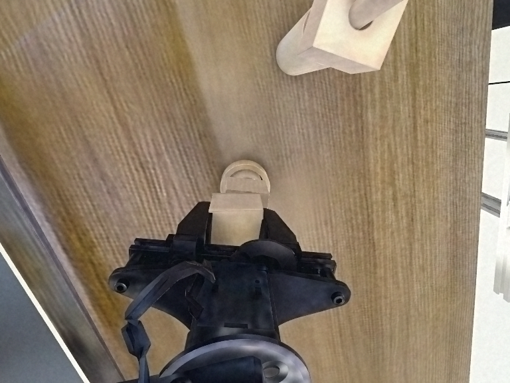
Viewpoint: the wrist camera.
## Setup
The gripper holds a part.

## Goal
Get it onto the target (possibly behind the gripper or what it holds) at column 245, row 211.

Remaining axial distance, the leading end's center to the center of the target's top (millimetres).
2 mm

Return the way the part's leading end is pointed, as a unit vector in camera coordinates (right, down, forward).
[-0.06, -0.33, 0.94]

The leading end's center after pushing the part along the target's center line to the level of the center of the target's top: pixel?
(236, 211)

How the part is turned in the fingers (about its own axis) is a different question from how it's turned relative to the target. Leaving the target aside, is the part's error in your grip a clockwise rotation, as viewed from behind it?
No

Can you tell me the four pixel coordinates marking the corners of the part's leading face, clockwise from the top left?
(212, 192), (259, 192), (259, 231), (214, 232)

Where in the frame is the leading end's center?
(236, 212)

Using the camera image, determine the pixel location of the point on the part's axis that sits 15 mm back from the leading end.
(236, 222)

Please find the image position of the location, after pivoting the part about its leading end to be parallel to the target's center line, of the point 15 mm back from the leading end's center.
(236, 222)

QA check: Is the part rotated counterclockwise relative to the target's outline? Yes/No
Yes

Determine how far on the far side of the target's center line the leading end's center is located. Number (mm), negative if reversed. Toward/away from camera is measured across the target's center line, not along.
0

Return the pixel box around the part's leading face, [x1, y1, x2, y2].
[212, 192, 259, 232]
